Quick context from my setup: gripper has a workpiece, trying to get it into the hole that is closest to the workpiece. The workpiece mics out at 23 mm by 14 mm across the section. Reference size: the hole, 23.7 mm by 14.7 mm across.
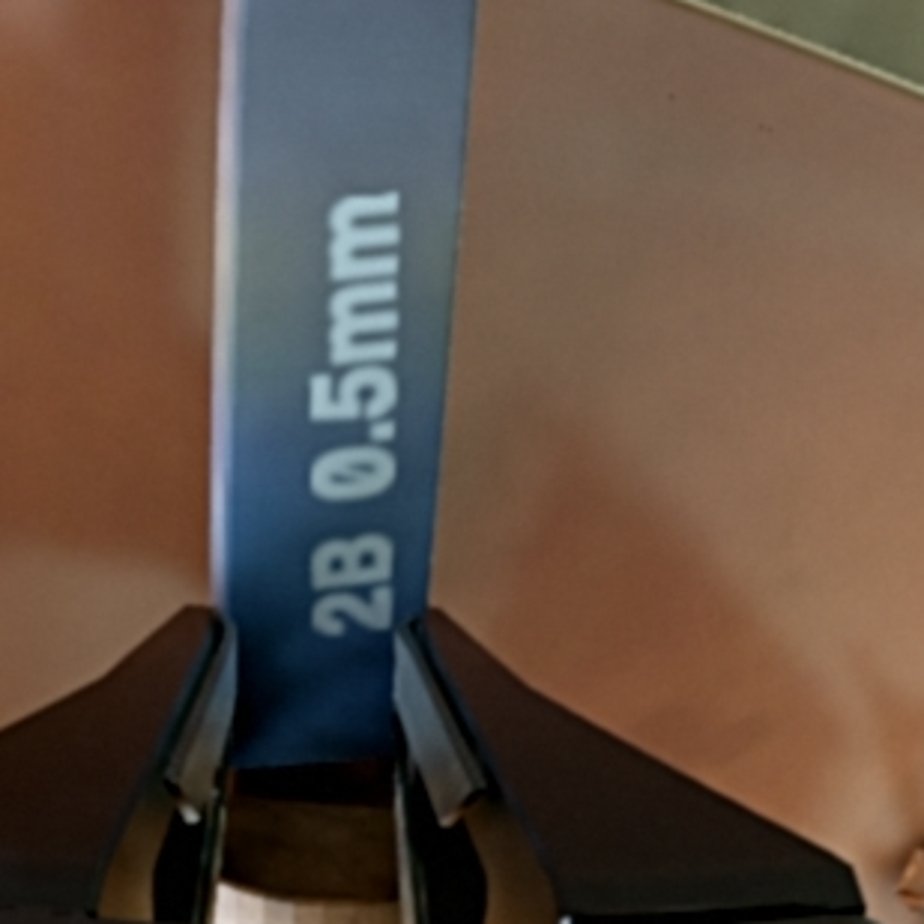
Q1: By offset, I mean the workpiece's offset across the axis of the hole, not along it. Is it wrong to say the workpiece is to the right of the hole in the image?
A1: Yes
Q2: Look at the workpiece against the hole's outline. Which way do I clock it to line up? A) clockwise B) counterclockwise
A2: A
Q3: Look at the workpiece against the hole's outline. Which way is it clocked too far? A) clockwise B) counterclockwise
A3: B
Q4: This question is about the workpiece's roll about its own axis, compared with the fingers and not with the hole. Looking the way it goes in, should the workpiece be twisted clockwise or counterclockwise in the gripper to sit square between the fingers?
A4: It should be twisted clockwise in the gripper.
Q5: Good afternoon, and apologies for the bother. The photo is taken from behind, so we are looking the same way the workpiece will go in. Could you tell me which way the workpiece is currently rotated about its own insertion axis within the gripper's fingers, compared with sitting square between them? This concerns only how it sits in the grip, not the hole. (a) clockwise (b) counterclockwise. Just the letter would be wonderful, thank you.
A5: b
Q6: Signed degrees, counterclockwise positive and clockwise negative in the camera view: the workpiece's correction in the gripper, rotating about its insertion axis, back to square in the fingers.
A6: -11°
